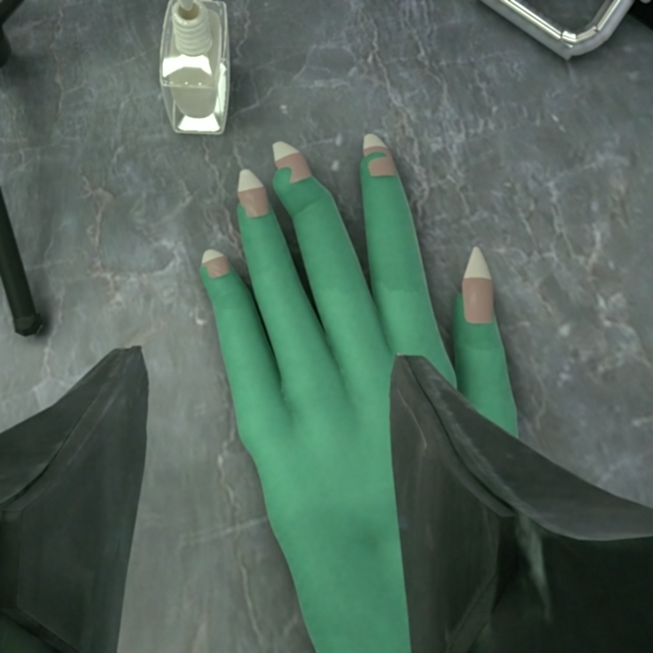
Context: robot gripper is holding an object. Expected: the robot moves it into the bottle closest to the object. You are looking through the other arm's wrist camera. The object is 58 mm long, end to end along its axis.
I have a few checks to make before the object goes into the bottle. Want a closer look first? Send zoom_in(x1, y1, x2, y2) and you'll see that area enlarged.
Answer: zoom_in(150, 0, 250, 100)
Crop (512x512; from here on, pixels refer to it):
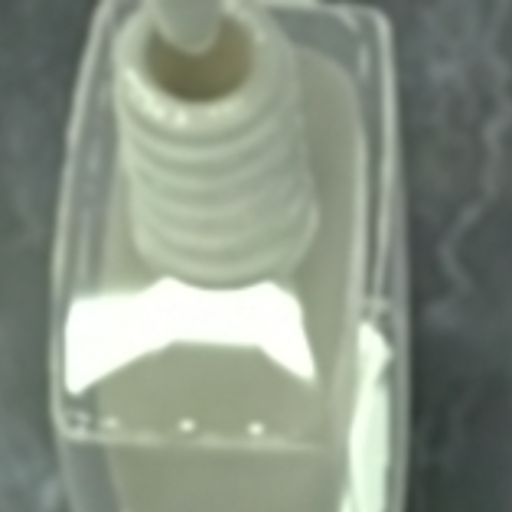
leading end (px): (200, 36)
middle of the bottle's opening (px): (199, 55)
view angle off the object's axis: 33 degrees
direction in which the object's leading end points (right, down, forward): [0.02, 0.14, 0.99]
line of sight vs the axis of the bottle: 39 degrees
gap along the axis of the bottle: 1.2 mm
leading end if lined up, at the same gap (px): (196, 41)
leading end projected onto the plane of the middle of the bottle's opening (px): (202, 50)

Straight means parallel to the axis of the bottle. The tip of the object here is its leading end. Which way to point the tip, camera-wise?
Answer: Toward the camera.

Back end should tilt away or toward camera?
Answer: away

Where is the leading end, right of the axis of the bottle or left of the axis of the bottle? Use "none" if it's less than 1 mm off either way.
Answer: none

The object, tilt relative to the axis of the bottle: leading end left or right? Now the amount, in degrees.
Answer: right, 5 degrees

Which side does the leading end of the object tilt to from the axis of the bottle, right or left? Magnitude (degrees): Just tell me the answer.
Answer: right, 5 degrees

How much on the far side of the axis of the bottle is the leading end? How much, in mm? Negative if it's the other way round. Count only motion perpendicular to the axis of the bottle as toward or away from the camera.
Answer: 0.3
